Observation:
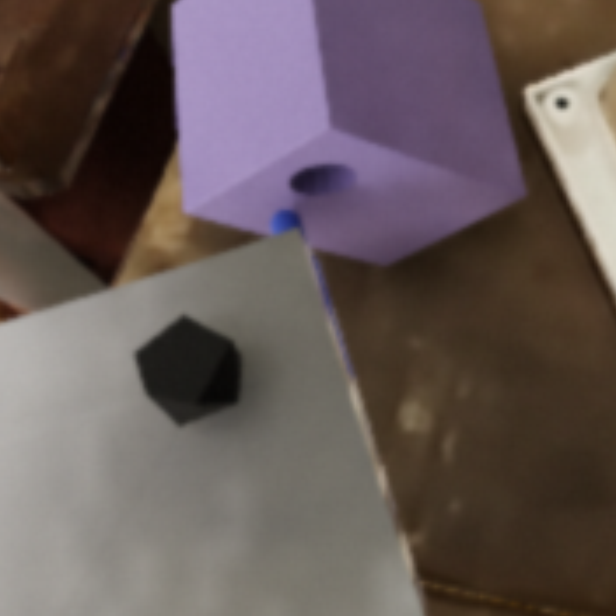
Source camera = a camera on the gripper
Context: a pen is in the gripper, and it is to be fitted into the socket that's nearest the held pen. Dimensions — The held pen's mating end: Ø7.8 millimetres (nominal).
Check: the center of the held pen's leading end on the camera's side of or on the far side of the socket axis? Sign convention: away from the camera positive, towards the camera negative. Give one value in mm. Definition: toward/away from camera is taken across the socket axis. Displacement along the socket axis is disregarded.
+10.0
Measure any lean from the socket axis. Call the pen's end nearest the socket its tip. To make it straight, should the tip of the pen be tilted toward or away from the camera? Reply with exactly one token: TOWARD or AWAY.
TOWARD
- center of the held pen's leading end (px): (283, 216)
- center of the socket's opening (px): (323, 180)
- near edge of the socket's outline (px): (322, 164)
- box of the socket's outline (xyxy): [288, 163, 357, 195]
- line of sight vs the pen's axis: 54°
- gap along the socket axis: 1.8 mm
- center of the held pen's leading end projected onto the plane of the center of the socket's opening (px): (282, 208)
